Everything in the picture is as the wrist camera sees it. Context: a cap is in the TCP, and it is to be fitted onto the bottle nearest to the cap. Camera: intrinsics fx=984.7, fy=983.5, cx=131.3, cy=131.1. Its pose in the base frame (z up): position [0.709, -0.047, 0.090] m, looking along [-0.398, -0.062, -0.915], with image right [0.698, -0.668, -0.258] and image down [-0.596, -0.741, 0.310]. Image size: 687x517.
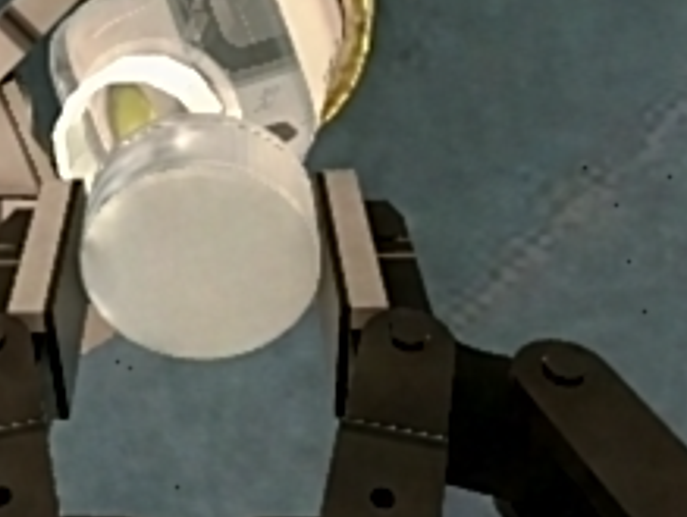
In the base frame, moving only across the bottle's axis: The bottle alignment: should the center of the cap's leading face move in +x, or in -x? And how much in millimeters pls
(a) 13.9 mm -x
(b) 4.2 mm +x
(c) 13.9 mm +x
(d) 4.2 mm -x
a
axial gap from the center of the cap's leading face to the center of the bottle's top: 26.2 mm
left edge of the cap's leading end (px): [88, 209]
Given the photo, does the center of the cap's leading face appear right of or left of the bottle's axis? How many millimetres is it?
right, 19.5 mm
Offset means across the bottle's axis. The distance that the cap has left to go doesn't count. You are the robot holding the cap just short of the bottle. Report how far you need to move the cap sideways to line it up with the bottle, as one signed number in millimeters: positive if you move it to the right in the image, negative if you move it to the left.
-19.5 mm
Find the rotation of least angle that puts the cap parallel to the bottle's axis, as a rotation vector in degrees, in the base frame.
[-14, -1, 0]
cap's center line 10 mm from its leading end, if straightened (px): [188, 232]
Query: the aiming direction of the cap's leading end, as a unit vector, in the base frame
[-0.01, 0.25, -0.97]
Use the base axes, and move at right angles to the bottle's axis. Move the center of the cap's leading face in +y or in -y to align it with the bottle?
+y
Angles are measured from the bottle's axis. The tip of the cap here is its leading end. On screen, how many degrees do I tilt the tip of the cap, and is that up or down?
10°, down
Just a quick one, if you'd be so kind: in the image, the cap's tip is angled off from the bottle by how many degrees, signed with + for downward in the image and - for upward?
-10°
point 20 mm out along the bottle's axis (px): [106, 186]
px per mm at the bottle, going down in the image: 4.5
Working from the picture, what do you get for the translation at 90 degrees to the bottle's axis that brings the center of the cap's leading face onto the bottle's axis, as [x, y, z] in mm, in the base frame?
[-13.9, 13.7, 0.0]
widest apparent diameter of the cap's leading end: 224 px
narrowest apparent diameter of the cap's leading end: 188 px
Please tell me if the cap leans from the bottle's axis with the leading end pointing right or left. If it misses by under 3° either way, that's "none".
left
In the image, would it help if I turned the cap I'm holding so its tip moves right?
Yes
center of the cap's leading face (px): [200, 210]
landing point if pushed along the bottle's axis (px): [224, 161]
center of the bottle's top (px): [133, 152]
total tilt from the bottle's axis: 14°
